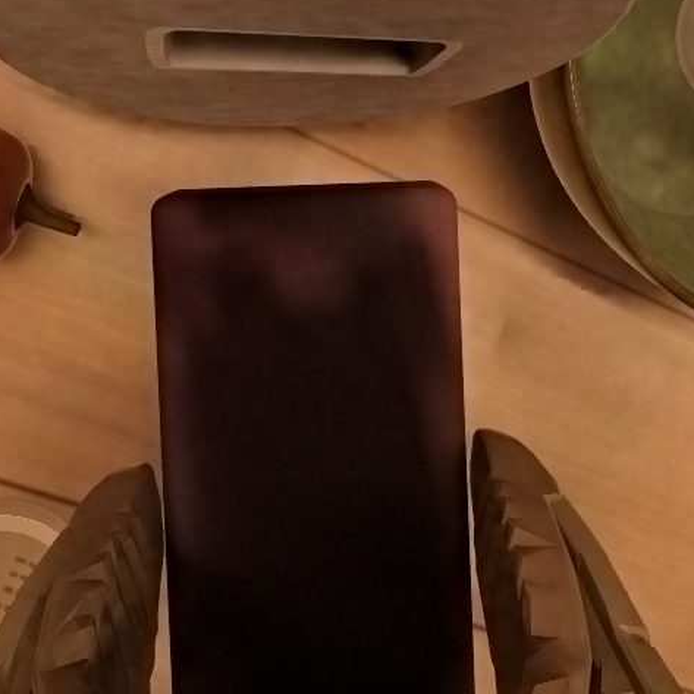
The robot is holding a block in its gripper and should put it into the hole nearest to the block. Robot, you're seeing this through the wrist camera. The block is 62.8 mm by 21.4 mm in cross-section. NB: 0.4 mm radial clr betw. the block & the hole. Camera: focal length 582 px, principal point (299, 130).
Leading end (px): (302, 186)
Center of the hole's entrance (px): (304, 55)
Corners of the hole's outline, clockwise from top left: (163, 29), (452, 43), (413, 75), (164, 66)
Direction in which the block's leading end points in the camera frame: [-0.04, -1.00, -0.01]
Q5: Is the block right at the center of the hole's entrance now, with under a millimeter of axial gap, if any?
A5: No
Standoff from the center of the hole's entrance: 30.7 mm
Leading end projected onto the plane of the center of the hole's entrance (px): (297, 53)
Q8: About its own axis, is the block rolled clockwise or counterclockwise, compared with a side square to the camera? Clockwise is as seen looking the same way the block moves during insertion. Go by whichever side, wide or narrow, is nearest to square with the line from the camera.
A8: Counterclockwise
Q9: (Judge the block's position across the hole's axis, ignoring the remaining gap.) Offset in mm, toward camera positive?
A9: 1.5 mm
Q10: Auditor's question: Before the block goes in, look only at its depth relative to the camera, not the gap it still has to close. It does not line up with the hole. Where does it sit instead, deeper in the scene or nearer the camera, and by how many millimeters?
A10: Nearer the camera, 1.5 mm
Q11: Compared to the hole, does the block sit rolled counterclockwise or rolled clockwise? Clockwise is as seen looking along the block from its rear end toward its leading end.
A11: Counterclockwise
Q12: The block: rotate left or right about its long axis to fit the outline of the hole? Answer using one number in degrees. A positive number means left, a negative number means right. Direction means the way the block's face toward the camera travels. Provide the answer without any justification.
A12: -15.4
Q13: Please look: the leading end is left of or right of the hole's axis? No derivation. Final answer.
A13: Left
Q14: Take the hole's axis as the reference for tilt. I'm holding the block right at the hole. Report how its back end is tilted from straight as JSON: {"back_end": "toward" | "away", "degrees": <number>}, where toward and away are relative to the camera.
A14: {"back_end": "away", "degrees": 14.5}
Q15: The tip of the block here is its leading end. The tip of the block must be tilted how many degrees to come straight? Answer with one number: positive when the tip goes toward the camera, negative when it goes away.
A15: -14.5°
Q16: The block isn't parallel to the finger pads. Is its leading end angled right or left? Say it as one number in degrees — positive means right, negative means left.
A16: 0.7
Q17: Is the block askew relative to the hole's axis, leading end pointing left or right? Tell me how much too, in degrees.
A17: 0.2 degrees right
